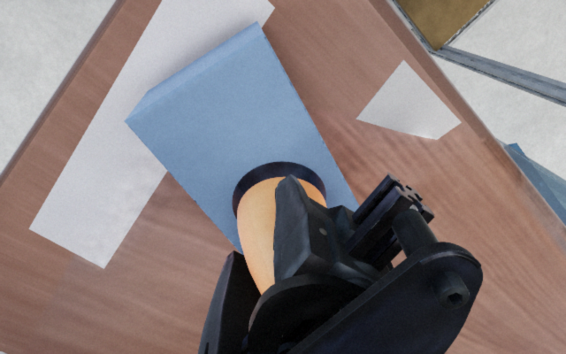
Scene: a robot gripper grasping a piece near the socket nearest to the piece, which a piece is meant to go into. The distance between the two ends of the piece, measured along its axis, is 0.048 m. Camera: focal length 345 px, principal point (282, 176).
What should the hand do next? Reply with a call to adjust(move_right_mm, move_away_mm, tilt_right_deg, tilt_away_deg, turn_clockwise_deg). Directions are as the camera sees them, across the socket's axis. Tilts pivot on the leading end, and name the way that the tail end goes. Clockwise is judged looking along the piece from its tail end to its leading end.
adjust(0.0, -3.7, 1, -1, 0)

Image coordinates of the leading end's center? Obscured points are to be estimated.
(281, 212)

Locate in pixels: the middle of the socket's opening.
(279, 202)

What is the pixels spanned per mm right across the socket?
2.4

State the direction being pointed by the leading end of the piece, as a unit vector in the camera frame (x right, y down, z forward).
[-0.10, -0.51, 0.86]

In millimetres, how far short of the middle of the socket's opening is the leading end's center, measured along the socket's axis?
2.0 mm

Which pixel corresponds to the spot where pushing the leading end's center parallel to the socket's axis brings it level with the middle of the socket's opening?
(281, 209)

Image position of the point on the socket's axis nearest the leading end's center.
(280, 205)
